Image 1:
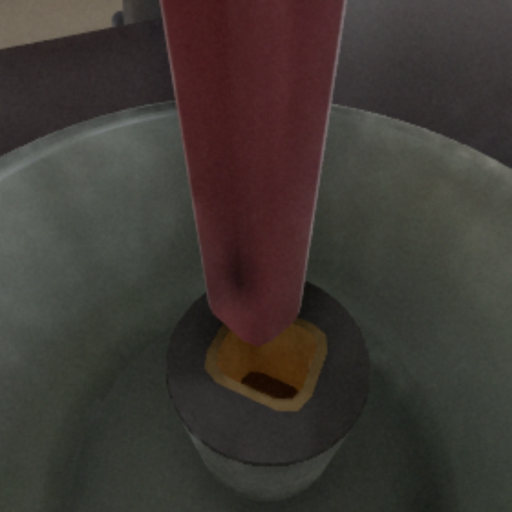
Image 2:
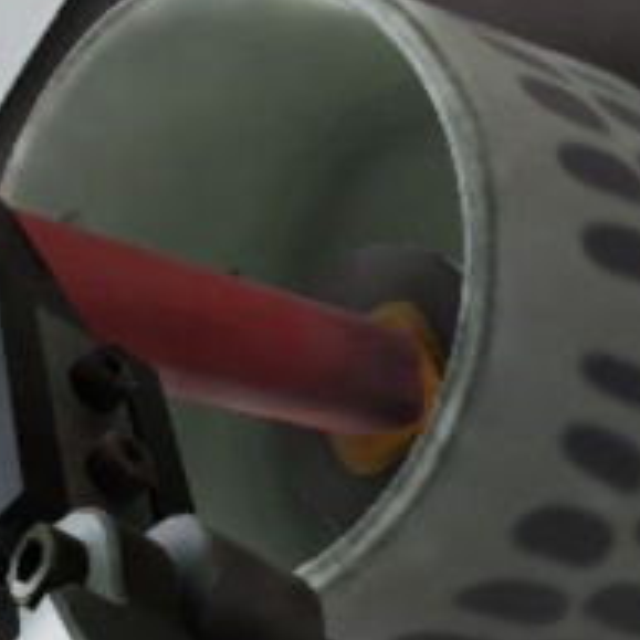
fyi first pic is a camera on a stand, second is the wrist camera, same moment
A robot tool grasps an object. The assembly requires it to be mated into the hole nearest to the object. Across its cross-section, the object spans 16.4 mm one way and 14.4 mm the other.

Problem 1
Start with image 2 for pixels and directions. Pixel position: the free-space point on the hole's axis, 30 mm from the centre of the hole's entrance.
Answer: x=255, y=345
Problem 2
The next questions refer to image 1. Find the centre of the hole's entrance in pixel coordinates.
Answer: x=266, y=351
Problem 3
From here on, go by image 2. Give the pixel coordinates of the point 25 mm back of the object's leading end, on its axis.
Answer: x=270, y=352
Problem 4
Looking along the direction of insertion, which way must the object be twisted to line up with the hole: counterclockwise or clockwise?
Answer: counterclockwise
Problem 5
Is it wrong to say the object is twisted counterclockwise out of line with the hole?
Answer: Yes
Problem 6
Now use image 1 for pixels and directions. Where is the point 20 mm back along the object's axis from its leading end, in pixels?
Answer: x=253, y=231
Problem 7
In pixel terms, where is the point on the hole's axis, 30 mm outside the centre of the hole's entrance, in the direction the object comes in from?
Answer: x=269, y=260
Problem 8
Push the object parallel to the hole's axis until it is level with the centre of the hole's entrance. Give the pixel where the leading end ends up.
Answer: x=254, y=330
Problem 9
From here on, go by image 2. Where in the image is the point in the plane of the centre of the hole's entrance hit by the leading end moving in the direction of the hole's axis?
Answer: x=412, y=393
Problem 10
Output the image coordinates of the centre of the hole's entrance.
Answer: x=380, y=386
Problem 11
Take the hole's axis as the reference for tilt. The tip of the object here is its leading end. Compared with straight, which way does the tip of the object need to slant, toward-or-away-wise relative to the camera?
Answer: Toward the camera
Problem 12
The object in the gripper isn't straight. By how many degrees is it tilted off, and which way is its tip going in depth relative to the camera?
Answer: 3°, tip away from the camera
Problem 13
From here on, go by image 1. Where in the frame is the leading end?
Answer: x=254, y=305
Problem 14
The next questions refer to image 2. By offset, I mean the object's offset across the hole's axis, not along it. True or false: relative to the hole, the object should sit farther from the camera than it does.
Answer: True
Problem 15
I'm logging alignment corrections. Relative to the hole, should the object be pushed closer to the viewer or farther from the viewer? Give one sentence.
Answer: It should be pushed farther from the viewer.
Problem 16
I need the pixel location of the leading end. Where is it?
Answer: x=372, y=380
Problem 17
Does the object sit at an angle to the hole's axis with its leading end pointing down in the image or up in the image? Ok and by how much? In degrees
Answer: 2° up
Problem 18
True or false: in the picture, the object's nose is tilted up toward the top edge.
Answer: True
